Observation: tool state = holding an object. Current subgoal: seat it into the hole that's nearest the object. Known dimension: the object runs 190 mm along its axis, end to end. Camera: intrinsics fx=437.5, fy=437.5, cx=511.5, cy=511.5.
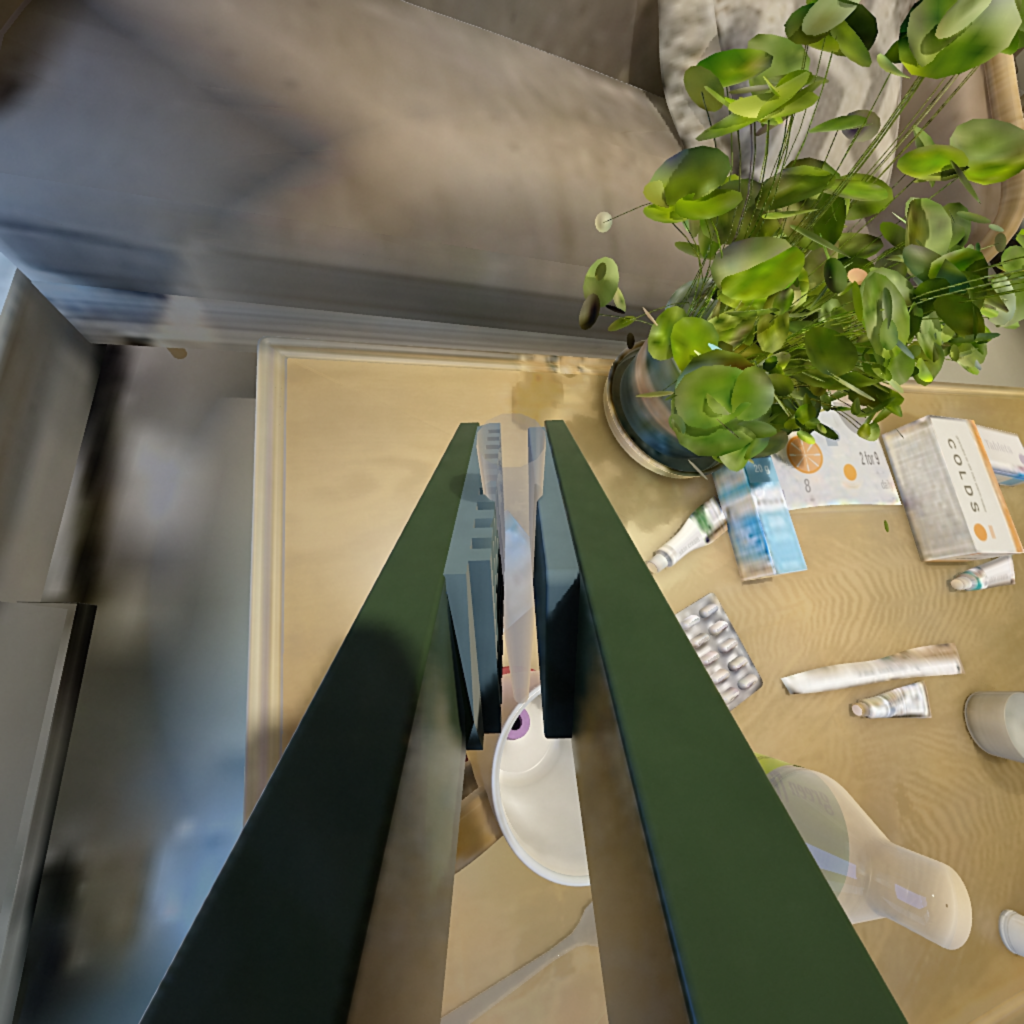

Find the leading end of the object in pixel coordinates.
[521, 695]
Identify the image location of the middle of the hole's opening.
[514, 721]
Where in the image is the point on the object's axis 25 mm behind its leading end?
[520, 687]
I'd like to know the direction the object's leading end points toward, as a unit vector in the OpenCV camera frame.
[0.02, 0.50, 0.86]
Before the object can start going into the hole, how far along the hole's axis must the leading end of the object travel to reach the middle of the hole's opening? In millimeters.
Hard to tell when looking along the axis: about 60 to 92 mm. A side view would help.
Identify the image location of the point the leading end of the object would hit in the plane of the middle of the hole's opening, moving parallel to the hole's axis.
[513, 708]
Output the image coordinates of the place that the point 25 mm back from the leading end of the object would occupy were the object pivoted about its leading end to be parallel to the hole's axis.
[524, 689]
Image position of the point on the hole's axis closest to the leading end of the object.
[522, 712]
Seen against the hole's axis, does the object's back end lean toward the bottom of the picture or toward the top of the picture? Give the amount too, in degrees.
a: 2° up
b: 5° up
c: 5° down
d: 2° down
a
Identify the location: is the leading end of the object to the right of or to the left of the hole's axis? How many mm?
0.7 mm left
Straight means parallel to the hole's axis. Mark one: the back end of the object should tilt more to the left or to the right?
right
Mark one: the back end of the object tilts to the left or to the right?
left
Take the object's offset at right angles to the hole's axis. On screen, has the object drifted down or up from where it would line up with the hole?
Up
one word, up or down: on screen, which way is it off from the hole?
up
